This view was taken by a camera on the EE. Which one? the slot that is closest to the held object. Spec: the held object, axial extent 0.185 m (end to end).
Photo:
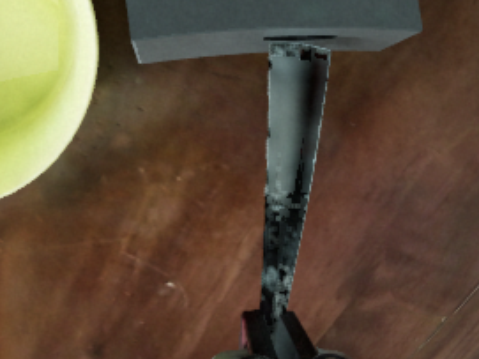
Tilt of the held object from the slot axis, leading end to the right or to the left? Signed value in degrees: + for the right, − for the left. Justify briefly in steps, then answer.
Leading end at (299, 42)
50 mm back along its center line: (286, 206)
If it were straight, that would be at (317, 211)
The difference has a component of 31.5 px to the left
At about 3.32 px/mm, that's 31.5 / 3.32 = 9.5 mm
Its back end leans asin(9.5 / 50) = 11° that way, so its leading end points to the right
Final answer: 11
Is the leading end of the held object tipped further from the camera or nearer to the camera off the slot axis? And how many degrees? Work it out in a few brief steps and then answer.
If it were straight, the held object would be seen about 78° from end-on
It's seen about 86° from end-on
Its back end leans 86 - 78 = 8° further from the camera, so its leading end points nearer to the camera
Final answer: 8 degrees nearer
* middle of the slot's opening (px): (299, 38)
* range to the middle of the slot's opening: 15.1 cm
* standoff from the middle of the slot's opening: 1.8 mm
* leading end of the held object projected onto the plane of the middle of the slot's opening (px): (299, 37)
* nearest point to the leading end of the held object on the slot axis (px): (300, 44)
